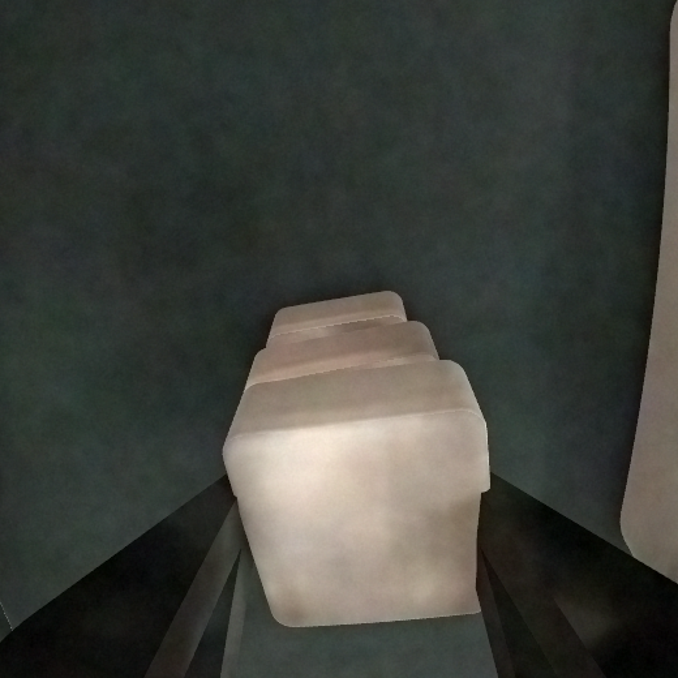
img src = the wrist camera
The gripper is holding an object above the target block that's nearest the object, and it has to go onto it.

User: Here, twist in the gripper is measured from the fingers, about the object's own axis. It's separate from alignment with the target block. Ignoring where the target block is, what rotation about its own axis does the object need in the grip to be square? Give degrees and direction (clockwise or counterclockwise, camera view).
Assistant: 6.9° clockwise
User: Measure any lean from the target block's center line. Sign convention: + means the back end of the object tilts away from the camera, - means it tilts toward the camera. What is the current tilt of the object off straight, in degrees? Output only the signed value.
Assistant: -1.6
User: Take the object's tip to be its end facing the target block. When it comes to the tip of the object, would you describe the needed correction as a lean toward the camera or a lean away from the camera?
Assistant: Toward
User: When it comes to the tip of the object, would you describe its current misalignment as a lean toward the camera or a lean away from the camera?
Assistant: Away
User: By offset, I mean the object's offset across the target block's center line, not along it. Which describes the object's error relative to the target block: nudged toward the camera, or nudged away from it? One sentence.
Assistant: It's nudged toward the camera.
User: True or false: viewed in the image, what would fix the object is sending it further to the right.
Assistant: False
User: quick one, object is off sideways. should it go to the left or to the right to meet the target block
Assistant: to the left
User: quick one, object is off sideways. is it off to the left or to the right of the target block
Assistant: to the right
